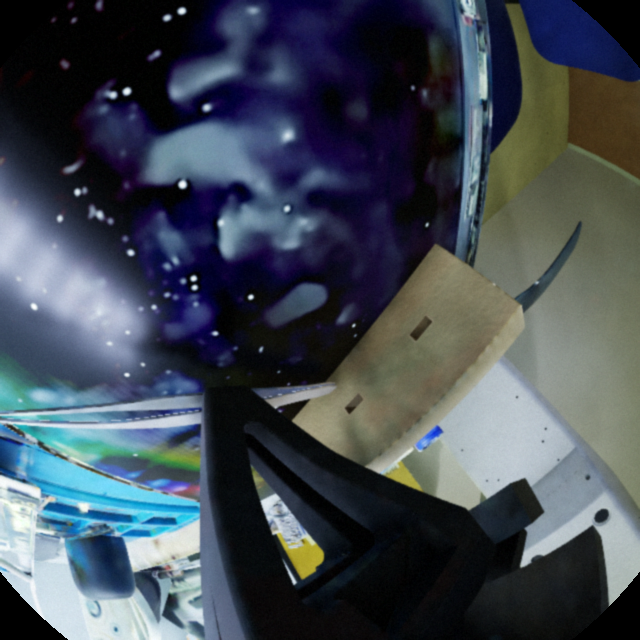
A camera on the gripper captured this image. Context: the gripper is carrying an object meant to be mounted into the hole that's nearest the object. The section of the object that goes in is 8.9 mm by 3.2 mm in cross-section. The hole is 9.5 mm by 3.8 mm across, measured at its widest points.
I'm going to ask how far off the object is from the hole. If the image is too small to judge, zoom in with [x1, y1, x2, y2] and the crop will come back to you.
[270, 350, 380, 460]
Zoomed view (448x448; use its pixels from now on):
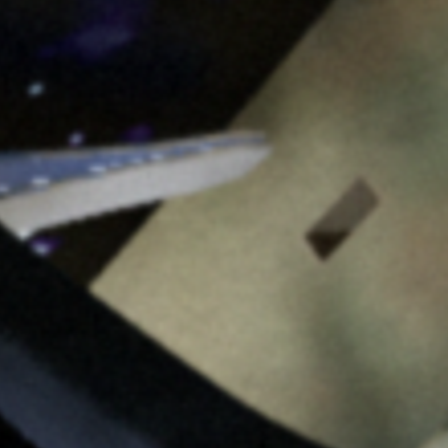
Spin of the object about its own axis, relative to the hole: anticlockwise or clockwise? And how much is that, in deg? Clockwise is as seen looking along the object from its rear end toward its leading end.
8° clockwise
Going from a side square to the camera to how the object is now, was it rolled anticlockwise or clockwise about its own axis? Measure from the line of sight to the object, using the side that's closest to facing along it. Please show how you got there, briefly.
Across its leading end, its midline runs from (247, 145) to (258, 163)
Square to the camera, that would run from (250, 143) to (254, 165)
So it's rolled about 25° anticlockwise
Final answer: anticlockwise
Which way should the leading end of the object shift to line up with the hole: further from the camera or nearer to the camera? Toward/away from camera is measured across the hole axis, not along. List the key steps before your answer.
Leading end at (252, 154), hole at (341, 219)
Gap along the axis ≈ 2.5 mm
Pushed straight in, it lands at (267, 155)
Its miss has a component of 75.0 px further from the camera
Scale that way ≈ 7.63 px/mm
Offset = 75.0 / 7.63 = 9.8 mm
Final answer: nearer
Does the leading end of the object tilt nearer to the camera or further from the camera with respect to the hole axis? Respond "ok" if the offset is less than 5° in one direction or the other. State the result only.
ok
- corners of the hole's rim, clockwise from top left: (360, 174), (381, 202), (322, 263), (303, 235)
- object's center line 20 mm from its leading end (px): (115, 179)
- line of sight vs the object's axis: 40°
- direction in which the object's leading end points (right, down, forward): [0.67, 0.06, 0.74]
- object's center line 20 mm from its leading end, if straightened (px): (113, 145)
